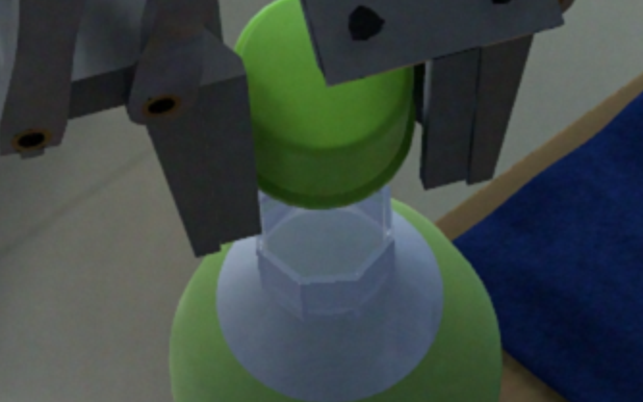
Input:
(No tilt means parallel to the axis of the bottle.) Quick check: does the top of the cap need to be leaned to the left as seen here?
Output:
Yes.

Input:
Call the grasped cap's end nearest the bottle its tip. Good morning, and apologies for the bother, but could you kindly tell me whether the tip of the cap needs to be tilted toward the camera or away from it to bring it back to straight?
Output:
Toward

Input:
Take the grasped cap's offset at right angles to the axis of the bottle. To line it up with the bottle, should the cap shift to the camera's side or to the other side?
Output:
the camera's side

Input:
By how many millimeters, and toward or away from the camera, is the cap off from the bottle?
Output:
7.6 mm away from the camera.
